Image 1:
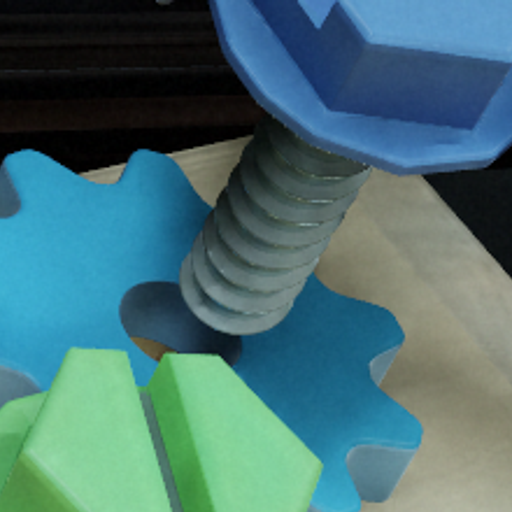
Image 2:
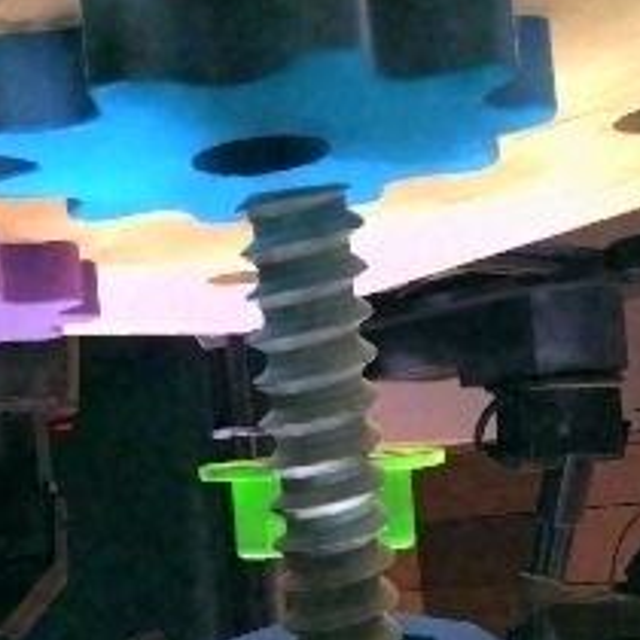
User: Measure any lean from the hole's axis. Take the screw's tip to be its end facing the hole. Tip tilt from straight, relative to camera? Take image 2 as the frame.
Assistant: 14° toward the camera.
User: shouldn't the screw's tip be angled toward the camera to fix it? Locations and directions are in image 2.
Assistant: no
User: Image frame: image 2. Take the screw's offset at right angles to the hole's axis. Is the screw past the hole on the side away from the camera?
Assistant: No
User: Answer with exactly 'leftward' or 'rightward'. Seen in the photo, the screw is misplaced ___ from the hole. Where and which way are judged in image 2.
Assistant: rightward
